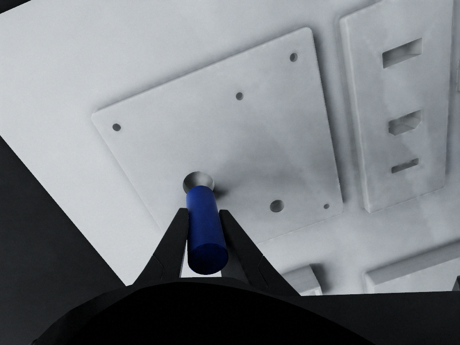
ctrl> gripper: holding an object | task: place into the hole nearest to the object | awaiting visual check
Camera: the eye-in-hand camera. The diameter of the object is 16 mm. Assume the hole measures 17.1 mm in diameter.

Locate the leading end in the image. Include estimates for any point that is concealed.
(200, 197)
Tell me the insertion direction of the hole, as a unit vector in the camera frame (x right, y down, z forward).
[-0.11, -0.44, 0.89]
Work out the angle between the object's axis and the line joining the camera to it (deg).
30.2°
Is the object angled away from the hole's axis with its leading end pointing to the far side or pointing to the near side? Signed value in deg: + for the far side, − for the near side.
1.9
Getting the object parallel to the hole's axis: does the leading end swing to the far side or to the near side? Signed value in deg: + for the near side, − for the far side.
1.9
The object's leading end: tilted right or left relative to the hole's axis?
left
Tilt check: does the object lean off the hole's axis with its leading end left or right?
left
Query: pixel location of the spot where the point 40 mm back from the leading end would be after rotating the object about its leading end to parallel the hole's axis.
(200, 247)
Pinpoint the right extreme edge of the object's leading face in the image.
(214, 197)
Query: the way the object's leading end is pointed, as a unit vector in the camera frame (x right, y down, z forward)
[-0.17, -0.41, 0.90]
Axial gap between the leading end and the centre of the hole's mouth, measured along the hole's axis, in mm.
2.3 mm
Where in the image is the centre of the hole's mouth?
(198, 185)
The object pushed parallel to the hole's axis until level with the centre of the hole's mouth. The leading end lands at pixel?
(200, 195)
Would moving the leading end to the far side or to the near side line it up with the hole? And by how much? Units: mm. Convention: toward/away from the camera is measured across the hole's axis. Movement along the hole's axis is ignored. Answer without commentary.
near side, 6.7 mm
